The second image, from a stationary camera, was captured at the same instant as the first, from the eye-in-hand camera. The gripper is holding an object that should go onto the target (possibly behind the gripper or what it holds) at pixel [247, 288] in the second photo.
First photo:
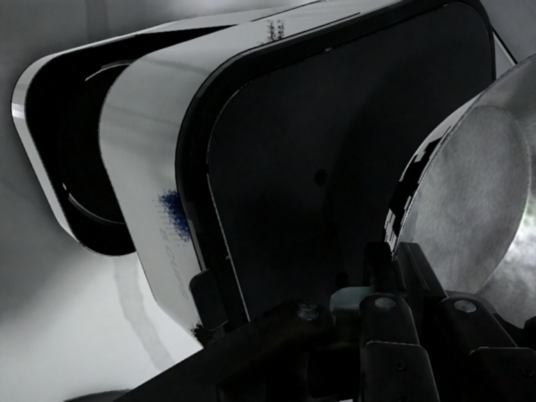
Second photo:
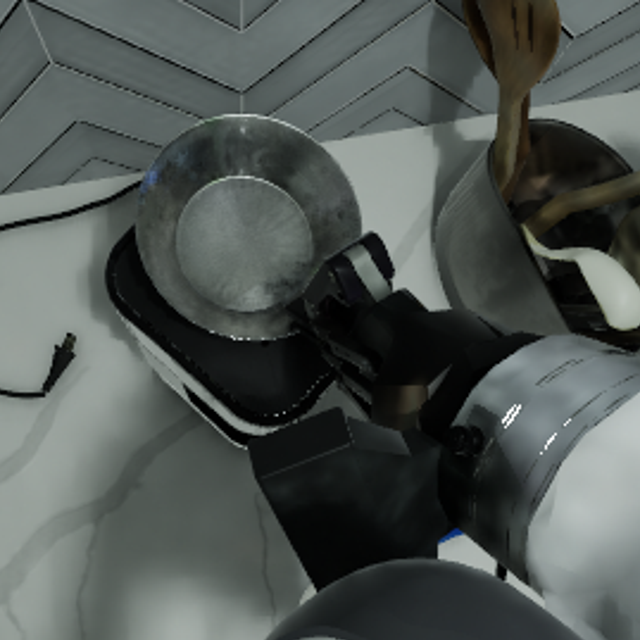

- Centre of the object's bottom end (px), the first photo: (458, 213)
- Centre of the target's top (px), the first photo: (386, 188)
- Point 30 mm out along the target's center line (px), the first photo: (452, 204)
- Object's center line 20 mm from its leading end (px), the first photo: (504, 231)
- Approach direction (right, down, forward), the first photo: [-0.60, -0.20, 0.77]
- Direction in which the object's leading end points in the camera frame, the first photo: [-0.57, -0.30, 0.76]
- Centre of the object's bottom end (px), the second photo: (244, 245)
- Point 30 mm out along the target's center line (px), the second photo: (248, 273)
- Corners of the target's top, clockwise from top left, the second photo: (224, 139), (404, 291), (271, 442), (91, 285)
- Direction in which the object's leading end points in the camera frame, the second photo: [-0.10, 0.09, 0.99]
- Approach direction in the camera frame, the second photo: [0.01, 0.07, 1.00]
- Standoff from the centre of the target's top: 20.8 mm
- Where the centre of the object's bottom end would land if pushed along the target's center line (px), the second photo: (243, 257)
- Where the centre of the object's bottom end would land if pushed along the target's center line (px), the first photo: (415, 203)
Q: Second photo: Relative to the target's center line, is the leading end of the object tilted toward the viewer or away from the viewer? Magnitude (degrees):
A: 1.4° toward
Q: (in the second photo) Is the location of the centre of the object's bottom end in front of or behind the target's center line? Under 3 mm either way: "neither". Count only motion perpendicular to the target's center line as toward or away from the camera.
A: Behind
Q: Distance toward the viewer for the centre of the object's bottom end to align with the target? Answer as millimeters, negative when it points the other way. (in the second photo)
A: 20.9
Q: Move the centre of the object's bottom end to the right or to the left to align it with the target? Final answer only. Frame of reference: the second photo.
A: Right
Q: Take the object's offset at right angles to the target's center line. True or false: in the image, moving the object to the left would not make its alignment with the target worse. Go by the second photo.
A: False
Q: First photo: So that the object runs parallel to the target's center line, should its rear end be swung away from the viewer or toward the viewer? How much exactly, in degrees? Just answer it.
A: 0.4° away
